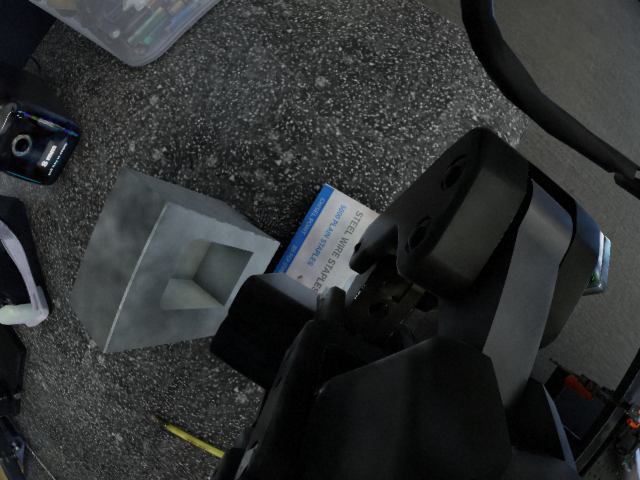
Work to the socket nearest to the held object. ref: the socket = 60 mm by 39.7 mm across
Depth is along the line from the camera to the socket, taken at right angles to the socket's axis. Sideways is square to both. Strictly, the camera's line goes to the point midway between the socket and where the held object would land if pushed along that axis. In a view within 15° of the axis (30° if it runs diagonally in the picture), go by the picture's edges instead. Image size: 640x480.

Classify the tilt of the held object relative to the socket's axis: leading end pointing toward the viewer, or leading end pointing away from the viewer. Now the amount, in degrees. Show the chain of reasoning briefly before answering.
If it were straight, the held object would be seen about 67° from end-on
It's seen about 77° from end-on
Its rear end leans 77 - 67 = 10° away from the viewer, so its leading end points toward the viewer
So: Toward, 10°
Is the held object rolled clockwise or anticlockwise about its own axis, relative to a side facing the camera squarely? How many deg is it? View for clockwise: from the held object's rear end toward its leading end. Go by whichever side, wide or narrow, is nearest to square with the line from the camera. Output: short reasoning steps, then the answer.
Across its leading end, its midline runs from (229, 339) to (267, 272)
Square to the camera, that would run from (225, 340) to (269, 273)
So it's rolled about 17° anticlockwise
So: Anticlockwise, 17°
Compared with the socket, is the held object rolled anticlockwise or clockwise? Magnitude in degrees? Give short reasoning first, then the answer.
Across its leading end, its midline runs from (229, 339) to (267, 272)
Matched to the socket, that would run from (229, 339) to (266, 272)
So it's rolled about 2° clockwise
So: Clockwise, 2°
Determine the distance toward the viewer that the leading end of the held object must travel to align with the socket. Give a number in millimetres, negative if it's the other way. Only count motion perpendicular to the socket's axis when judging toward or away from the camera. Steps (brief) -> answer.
Leading end at (247, 307), socket at (209, 277)
Gap along the axis ≈ 29.4 mm
Pushed straight in, it lands at (205, 274)
Its miss has a component of 5.7 px toward the viewer
Scale that way ≈ 1.0 px/mm
Offset = 5.7 / 1.0 = 5.7 mm
So: -5.7
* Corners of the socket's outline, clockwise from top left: (191, 236), (254, 252), (224, 306), (155, 310)
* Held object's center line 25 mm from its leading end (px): (292, 335)
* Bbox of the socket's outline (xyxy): [155, 236, 254, 310]
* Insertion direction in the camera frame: [-0.82, -0.48, 0.31]
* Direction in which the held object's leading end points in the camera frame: [-0.86, -0.50, 0.14]
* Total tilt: 11°
